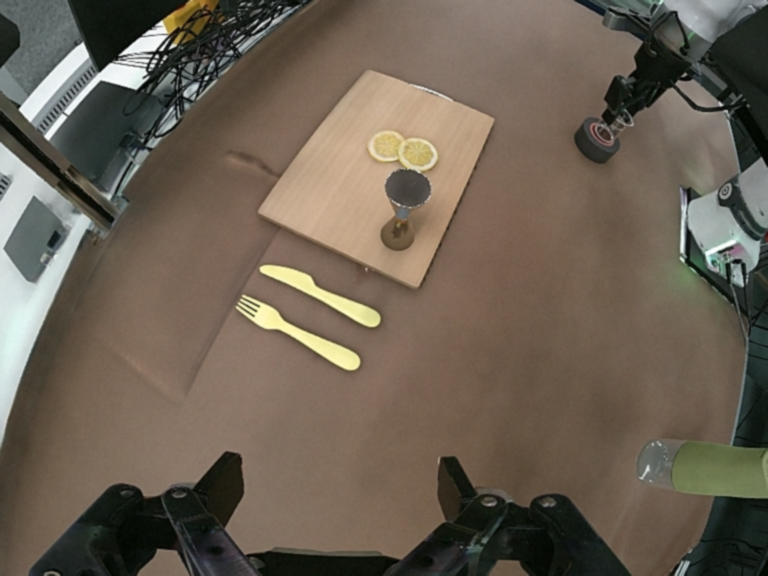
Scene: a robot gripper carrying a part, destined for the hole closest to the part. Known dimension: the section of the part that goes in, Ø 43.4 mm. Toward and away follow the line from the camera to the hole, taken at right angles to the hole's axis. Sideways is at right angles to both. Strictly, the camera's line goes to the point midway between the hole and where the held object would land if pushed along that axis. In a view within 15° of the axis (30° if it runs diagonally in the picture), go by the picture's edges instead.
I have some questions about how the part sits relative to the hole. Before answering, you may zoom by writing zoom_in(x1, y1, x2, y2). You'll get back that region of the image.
zoom_in(560, 70, 660, 170)
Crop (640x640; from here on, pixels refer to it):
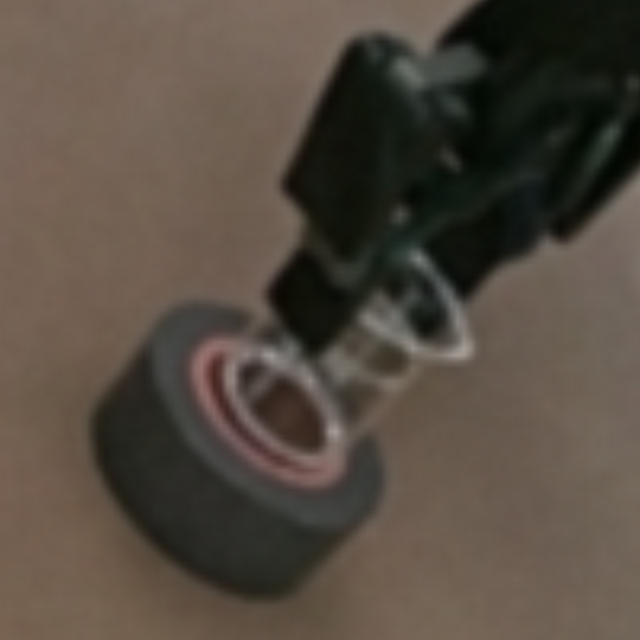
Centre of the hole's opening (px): (271, 409)
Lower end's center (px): (278, 410)
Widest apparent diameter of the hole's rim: 158 px
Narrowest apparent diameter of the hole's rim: 81 px
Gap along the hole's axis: 2.3 mm
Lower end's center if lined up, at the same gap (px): (275, 404)
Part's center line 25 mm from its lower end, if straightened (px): (323, 357)
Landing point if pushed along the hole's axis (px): (274, 415)
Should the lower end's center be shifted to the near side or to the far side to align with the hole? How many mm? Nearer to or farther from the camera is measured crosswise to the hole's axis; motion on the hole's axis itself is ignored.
Unclear from this view: somewhere between 12.0 mm to the near side and 3.0 mm to the far side. I'd look again from closer, or from another side.
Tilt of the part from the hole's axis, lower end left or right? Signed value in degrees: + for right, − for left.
-1.1
